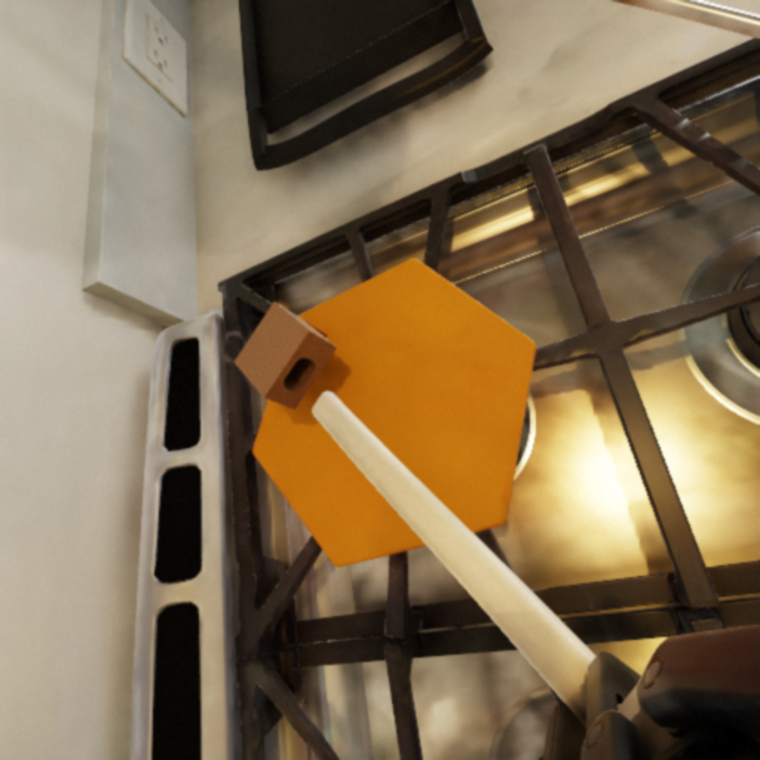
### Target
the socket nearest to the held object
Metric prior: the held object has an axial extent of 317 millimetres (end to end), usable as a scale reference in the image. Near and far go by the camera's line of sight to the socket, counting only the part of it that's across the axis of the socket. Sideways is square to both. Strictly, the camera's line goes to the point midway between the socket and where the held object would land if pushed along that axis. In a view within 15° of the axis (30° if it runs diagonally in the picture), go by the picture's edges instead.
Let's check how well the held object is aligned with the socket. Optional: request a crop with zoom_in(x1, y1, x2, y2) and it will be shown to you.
zoom_in(240, 340, 390, 490)
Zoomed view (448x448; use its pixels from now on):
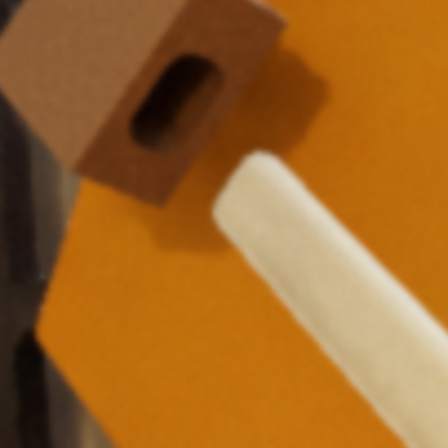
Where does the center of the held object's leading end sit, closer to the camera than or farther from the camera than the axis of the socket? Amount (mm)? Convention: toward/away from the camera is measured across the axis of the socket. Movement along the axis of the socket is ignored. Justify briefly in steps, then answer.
Leading end at [239, 183], socket at [177, 104]
Gap along the axis ≈ 19.9 mm
Pushed straight in, it lands at [187, 129]
Its miss has a component of 25.2 px farther from the camera
Scale that way ≈ 4.22 px/mm
Offset = 25.2 / 4.22 = 6.0 mm
Final answer: Farther, 6.0 mm
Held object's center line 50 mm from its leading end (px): [395, 348]
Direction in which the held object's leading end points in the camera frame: [-0.55, -0.46, 0.69]
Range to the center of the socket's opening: 25.4 cm
